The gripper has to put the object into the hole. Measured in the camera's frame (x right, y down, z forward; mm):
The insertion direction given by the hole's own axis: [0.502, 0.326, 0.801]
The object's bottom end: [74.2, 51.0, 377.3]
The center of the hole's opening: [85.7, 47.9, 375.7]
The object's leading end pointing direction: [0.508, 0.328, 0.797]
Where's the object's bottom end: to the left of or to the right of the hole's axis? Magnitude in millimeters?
left, 11.2 mm

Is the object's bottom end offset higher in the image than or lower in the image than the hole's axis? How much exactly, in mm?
lower, 2.3 mm

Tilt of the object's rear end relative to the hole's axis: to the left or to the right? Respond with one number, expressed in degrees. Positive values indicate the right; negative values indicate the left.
0
